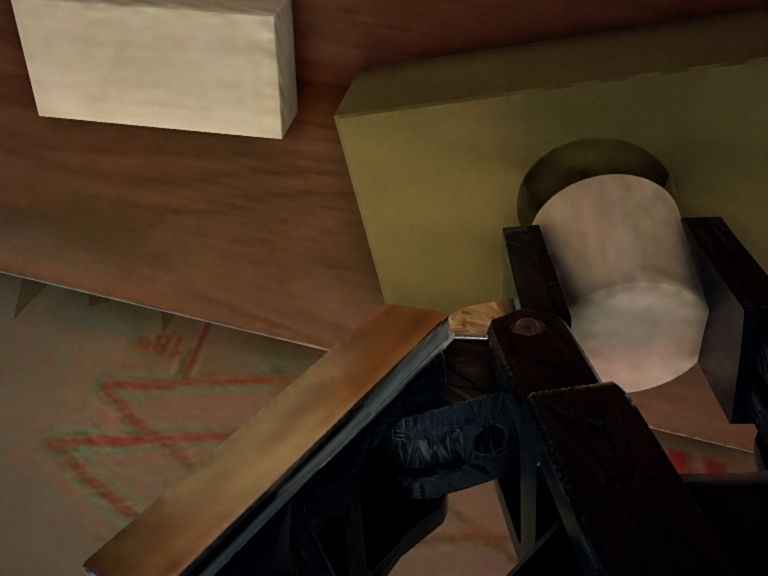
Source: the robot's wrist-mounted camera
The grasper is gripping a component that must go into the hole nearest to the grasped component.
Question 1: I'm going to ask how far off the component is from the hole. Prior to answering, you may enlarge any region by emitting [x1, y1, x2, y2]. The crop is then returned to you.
[440, 80, 750, 390]
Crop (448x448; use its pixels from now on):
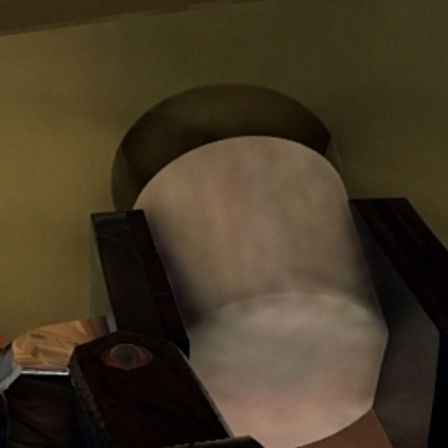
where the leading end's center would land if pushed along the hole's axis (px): (235, 180)
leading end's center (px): (235, 218)
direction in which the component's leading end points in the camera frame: [0.01, -0.71, 0.71]
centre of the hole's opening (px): (223, 183)
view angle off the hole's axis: 30 degrees
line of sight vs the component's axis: 43 degrees
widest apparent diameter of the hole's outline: 231 px
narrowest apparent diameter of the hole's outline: 191 px
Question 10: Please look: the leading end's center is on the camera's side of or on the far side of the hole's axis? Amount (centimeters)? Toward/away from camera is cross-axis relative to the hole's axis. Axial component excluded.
0.1 cm to the camera's side
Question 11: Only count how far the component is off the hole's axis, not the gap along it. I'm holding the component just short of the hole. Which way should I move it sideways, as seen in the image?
Left.
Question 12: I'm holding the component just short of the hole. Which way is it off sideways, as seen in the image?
Right.
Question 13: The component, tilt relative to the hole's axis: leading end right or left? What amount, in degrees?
9 degrees left
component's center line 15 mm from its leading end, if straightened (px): (236, 281)
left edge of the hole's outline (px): (110, 187)
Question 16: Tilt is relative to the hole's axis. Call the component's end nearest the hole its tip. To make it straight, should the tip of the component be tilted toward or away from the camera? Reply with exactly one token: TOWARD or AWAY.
AWAY
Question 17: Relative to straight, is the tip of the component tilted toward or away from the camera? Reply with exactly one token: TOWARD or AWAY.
TOWARD
